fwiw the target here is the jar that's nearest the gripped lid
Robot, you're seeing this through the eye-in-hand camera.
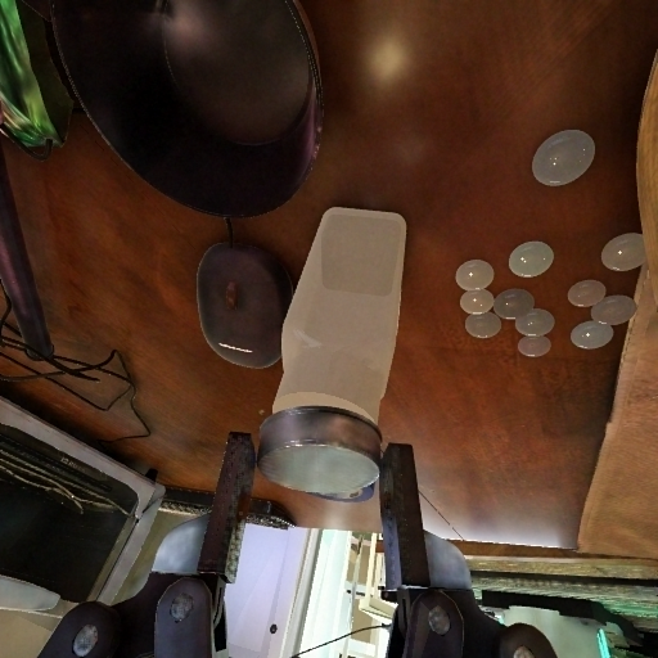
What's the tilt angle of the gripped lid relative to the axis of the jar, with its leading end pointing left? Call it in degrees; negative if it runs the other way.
8
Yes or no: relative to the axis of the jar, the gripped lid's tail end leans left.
No
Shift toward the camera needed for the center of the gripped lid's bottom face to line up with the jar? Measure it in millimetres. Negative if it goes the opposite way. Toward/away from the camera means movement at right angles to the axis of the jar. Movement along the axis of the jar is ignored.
5
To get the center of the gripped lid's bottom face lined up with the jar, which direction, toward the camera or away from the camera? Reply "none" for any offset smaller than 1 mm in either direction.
Toward
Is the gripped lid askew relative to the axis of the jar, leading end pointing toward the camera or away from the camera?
Away
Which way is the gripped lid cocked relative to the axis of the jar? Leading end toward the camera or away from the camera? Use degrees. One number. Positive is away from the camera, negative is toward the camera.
2
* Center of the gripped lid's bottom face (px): (320, 437)
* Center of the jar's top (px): (323, 422)
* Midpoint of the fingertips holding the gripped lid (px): (320, 443)
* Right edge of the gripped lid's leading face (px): (381, 443)
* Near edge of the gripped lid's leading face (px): (327, 405)
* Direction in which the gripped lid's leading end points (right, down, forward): [0.05, -0.73, 0.68]
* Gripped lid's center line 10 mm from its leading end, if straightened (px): (314, 465)
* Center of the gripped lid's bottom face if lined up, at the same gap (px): (321, 431)
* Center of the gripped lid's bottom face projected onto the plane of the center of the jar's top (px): (322, 427)
